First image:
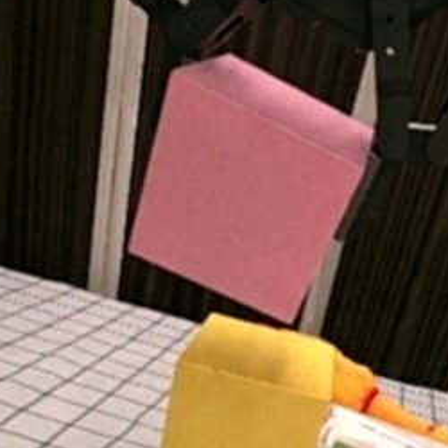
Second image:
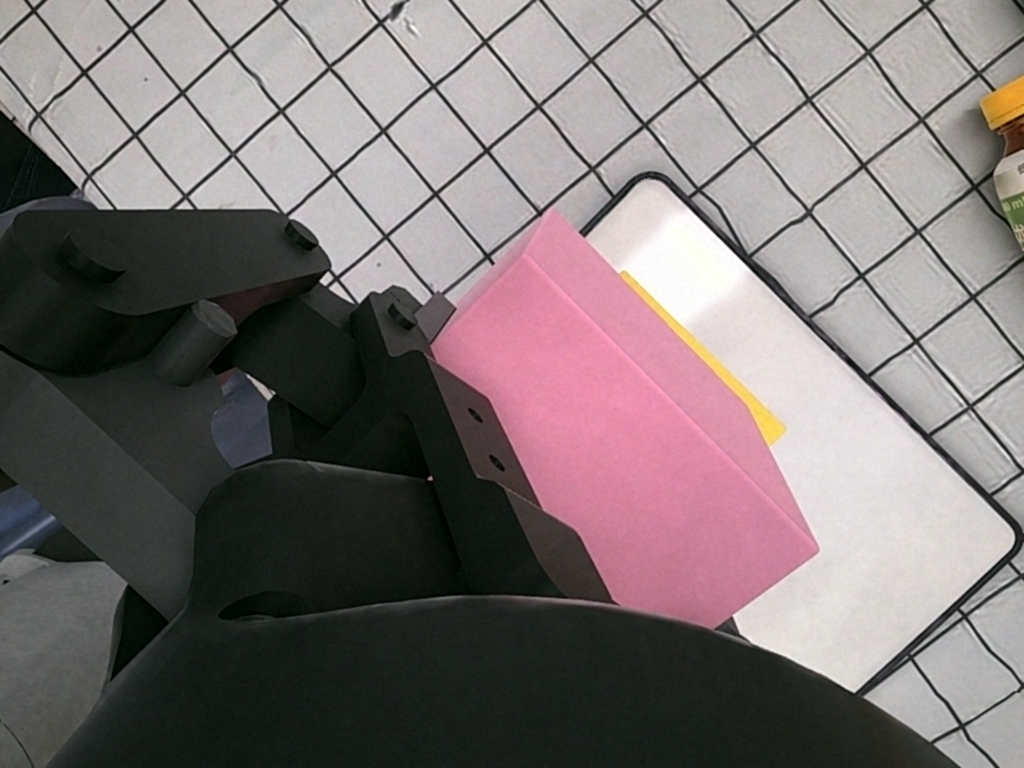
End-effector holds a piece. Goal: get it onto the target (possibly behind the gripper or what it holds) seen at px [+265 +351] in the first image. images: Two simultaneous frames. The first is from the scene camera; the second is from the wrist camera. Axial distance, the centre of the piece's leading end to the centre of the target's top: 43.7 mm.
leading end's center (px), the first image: (233, 256)
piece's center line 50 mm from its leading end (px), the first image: (272, 152)
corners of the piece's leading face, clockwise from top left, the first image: (127, 251), (186, 198), (314, 259), (290, 325)
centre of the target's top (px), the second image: (624, 430)
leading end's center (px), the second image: (551, 402)
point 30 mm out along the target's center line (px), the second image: (631, 443)
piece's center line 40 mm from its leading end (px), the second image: (538, 468)
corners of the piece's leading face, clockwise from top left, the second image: (552, 204), (750, 407), (549, 570), (362, 398)
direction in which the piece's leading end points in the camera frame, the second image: [0.11, -0.32, 0.94]
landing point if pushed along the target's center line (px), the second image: (554, 390)
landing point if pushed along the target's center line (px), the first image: (215, 343)
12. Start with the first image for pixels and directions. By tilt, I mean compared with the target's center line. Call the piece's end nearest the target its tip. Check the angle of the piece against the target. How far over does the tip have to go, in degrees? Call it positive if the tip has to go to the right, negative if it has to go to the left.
+8°
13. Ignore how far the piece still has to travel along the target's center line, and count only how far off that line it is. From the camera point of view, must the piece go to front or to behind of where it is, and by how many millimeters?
To behind, 4.3 mm
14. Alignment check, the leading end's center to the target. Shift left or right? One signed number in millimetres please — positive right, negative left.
24.3
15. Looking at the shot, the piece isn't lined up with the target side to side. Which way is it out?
Left
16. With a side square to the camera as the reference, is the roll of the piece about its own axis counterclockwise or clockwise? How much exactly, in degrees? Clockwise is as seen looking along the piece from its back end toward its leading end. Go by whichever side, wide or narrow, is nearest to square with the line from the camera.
clockwise, 6°
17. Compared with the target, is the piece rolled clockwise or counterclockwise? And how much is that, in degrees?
clockwise, 1°
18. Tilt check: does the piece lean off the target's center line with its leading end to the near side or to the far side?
far side
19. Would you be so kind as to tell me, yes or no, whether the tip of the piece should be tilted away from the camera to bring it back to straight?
No
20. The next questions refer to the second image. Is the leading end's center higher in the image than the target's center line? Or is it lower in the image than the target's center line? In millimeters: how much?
higher, 12.1 mm
